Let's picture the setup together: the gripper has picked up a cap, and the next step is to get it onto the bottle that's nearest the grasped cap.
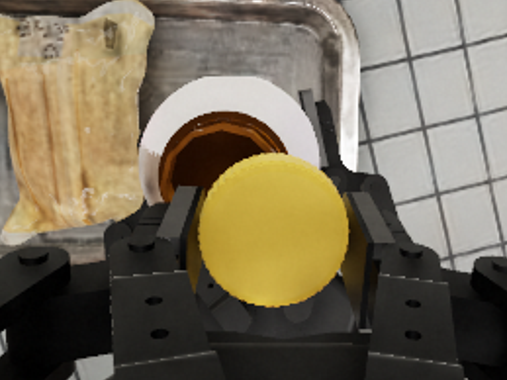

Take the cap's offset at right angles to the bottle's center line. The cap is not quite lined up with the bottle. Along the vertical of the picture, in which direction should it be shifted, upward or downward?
Upward
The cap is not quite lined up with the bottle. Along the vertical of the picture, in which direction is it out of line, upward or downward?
Downward
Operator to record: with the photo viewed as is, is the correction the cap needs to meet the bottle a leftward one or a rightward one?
Leftward
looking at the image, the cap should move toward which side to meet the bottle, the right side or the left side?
the left side
